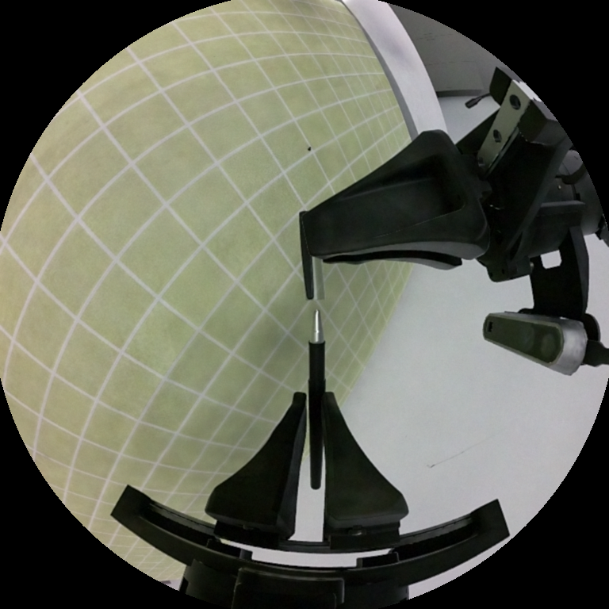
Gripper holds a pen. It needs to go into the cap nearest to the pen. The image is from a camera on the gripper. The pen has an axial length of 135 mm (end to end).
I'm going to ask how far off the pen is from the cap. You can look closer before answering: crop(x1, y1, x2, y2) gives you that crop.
crop(270, 250, 370, 350)
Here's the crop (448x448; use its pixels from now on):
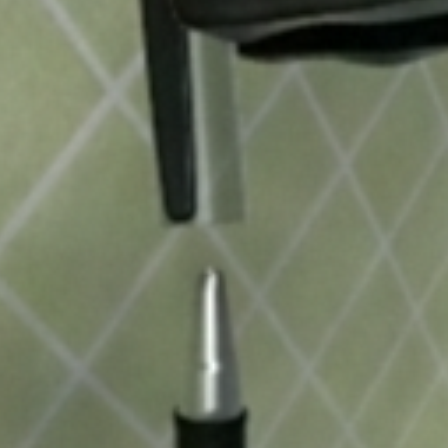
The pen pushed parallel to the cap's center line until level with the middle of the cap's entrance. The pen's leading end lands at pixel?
(205,225)
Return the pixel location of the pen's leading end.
(209,270)
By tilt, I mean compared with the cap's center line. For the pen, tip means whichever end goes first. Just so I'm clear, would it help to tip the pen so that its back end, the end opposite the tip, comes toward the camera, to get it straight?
Yes
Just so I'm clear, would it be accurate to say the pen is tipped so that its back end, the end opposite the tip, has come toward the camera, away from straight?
No
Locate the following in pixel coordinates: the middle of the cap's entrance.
(204,225)
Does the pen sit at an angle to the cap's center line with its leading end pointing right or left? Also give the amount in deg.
Right, 4°
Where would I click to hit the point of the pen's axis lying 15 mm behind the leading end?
(210,406)
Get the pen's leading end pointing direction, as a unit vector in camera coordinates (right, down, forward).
[-0.02, -0.99, -0.14]
